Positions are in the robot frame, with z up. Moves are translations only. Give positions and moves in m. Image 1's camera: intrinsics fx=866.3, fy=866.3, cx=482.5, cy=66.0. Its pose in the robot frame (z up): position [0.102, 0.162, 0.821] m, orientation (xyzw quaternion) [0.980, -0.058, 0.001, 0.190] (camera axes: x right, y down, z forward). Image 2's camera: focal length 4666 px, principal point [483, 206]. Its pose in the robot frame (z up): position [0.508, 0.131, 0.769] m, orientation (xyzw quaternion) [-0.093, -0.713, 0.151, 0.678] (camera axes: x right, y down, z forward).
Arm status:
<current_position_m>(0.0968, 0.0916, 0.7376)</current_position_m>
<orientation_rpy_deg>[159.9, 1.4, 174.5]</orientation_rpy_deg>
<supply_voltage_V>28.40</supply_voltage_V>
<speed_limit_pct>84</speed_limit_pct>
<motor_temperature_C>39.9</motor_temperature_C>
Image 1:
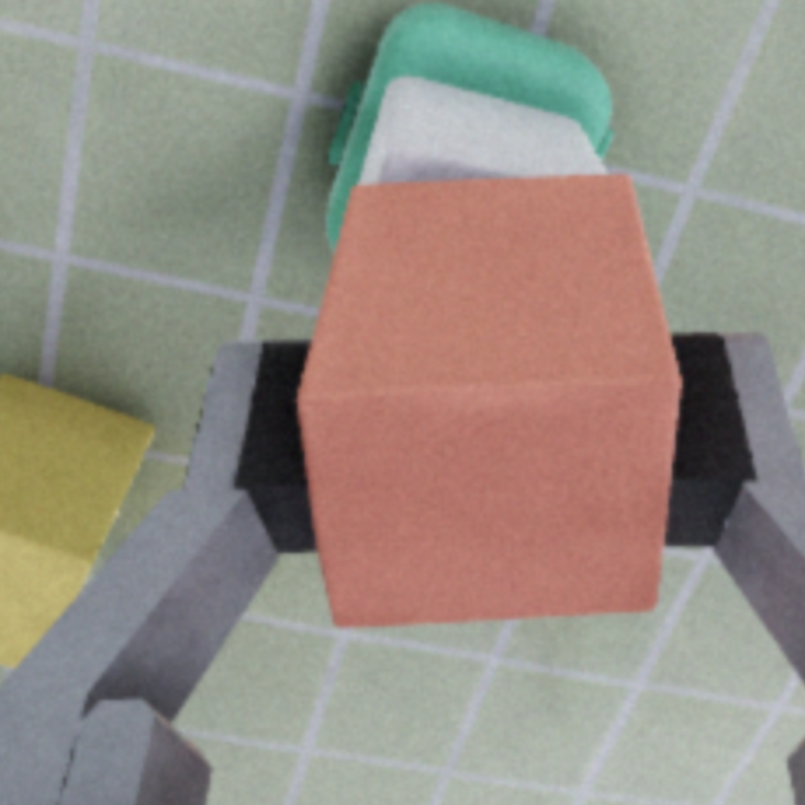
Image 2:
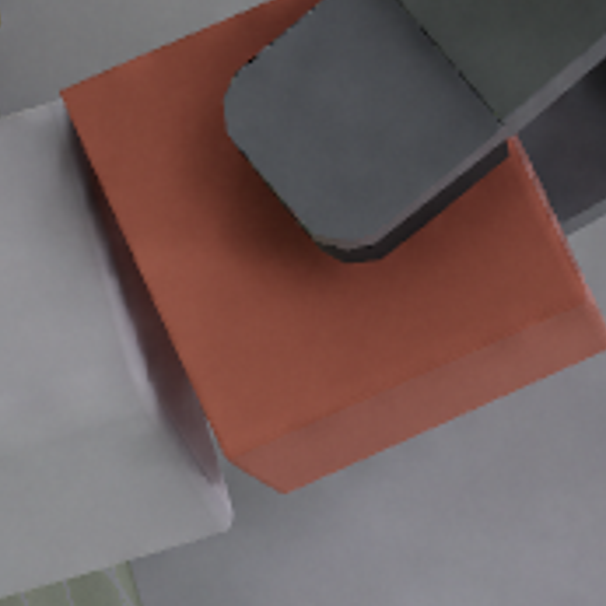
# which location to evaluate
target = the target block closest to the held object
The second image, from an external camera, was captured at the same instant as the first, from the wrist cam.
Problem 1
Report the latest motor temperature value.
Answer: 39.9 C
